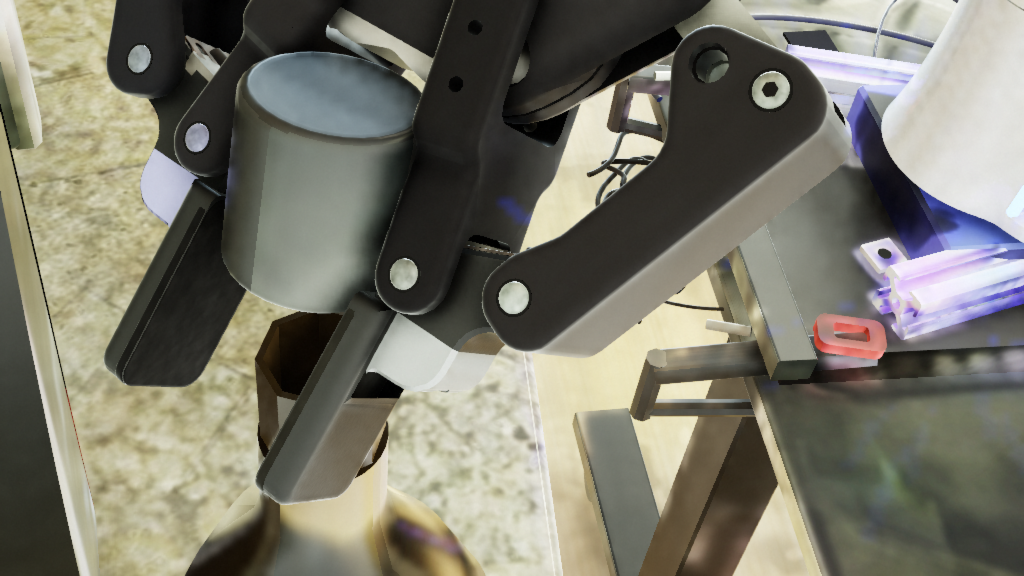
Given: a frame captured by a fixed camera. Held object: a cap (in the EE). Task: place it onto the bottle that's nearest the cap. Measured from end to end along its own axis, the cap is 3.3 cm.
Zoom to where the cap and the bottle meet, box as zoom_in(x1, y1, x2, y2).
zoom_in(80, 26, 630, 576)
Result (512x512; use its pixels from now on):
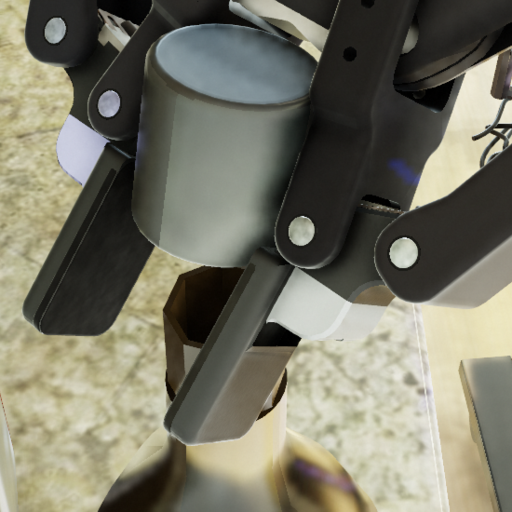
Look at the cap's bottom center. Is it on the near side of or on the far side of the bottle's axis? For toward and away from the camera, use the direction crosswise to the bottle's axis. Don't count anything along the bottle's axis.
Near side
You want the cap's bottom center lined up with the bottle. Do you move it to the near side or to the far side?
Far side
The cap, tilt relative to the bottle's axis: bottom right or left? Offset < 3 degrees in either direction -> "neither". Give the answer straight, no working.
Left
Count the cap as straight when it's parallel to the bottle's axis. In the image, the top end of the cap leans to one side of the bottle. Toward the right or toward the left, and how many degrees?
Toward the right, 7.5°
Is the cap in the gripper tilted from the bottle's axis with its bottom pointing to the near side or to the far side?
Near side
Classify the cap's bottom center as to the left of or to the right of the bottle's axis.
Left
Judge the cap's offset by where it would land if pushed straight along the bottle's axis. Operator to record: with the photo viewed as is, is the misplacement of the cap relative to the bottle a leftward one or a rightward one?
Leftward
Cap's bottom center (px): [215, 219]
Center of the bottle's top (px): [225, 306]
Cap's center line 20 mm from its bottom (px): [229, 128]
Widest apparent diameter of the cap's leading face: 169 px
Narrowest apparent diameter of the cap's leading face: 96 px
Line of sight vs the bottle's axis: 38.4 degrees
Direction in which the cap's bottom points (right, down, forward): [-0.21, 0.79, 0.57]
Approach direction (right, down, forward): [-0.11, 0.66, 0.74]
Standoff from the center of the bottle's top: 30 mm
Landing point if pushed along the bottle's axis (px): [217, 318]
